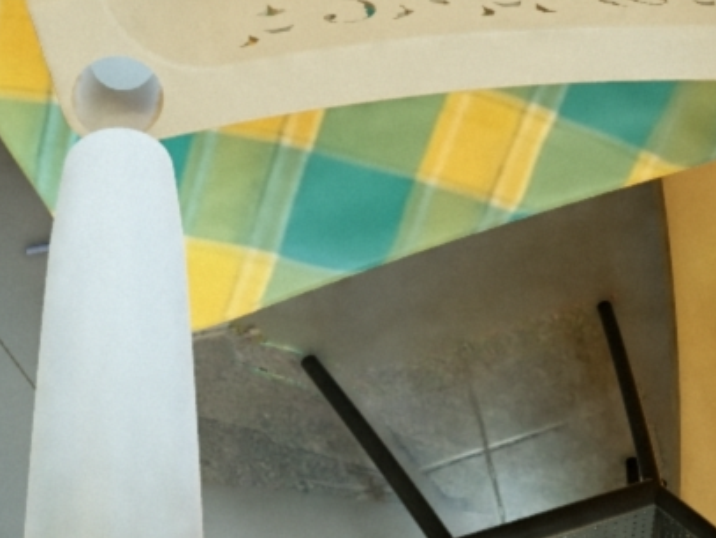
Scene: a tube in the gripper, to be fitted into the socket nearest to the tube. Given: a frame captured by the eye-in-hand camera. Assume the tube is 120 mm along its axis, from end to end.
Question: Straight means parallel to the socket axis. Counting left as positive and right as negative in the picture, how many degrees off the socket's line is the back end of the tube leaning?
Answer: -4°

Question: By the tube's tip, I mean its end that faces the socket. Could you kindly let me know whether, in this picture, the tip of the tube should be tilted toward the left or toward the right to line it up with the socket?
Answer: The tip should be tilted toward the right.

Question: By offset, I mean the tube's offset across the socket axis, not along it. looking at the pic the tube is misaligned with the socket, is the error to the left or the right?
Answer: to the right

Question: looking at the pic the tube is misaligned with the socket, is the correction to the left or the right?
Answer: to the left

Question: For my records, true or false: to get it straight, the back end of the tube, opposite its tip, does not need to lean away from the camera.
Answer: True

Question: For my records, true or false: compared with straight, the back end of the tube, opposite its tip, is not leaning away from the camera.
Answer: False
